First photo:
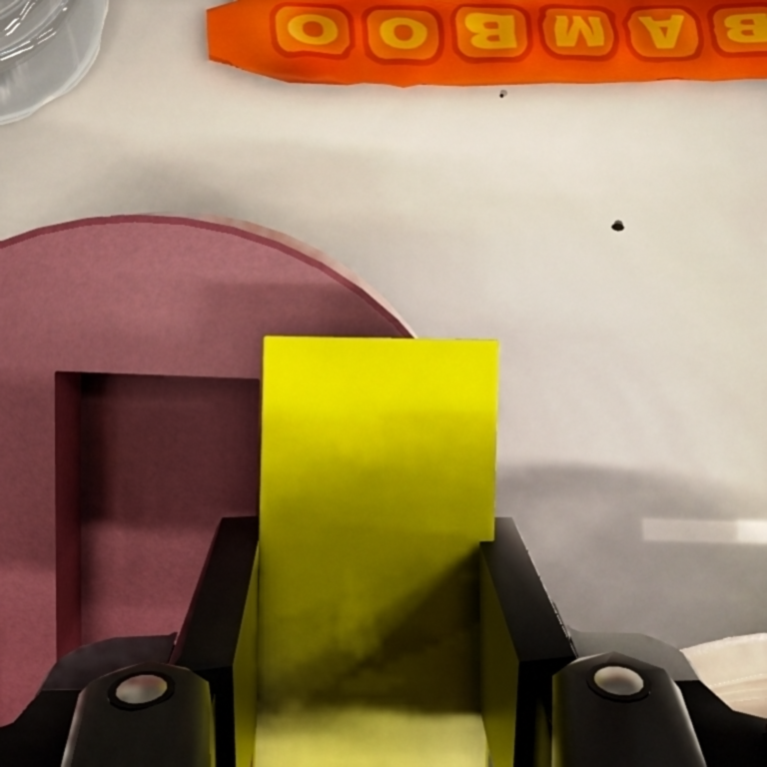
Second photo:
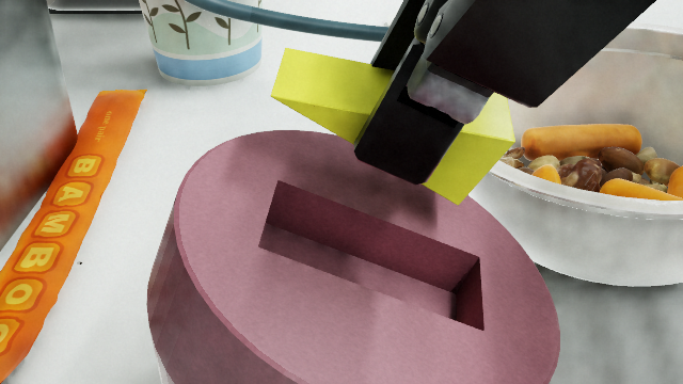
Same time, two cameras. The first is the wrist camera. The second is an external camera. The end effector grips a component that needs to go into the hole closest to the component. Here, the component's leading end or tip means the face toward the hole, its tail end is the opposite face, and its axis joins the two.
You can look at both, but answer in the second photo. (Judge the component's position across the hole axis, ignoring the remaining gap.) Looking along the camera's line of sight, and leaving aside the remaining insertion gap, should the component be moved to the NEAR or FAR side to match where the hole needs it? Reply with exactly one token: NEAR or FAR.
NEAR
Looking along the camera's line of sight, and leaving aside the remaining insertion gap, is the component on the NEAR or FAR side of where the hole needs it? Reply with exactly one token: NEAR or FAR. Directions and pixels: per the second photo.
FAR
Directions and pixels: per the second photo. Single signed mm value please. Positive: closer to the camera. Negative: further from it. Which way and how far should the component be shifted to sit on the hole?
30.0
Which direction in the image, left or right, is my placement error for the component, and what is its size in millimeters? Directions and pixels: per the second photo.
Left, 17.5 mm
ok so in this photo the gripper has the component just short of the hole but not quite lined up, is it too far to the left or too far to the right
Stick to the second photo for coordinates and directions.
too far to the left
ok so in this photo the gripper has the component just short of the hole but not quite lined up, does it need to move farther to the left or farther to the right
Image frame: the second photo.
farther to the right
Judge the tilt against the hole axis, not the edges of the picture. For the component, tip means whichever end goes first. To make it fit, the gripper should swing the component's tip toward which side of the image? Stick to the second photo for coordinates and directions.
Right
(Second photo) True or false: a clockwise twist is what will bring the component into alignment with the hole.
True
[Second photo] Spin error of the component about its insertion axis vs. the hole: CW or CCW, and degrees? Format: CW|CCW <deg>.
CCW 2
